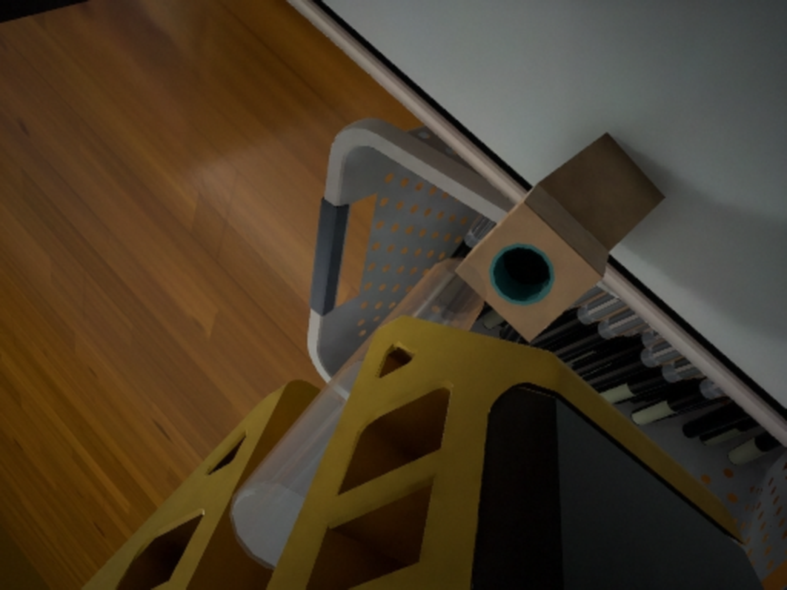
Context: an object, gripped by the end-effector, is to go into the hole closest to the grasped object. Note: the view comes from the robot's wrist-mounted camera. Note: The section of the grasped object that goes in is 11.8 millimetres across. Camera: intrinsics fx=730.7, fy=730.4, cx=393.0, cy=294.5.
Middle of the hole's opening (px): (521,274)
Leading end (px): (458,285)
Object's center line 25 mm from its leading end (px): (419,337)
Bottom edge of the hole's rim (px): (519,301)
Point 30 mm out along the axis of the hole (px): (494,323)
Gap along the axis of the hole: 32 mm
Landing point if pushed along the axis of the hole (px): (493,239)
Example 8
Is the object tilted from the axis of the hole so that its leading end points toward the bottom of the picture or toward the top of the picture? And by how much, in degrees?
0 deg
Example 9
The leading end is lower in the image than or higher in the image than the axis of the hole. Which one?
Higher
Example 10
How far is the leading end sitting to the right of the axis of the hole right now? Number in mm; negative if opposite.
-7
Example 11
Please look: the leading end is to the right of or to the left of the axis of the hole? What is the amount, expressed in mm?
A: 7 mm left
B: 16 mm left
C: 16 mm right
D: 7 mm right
A
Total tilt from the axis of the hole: 0 deg
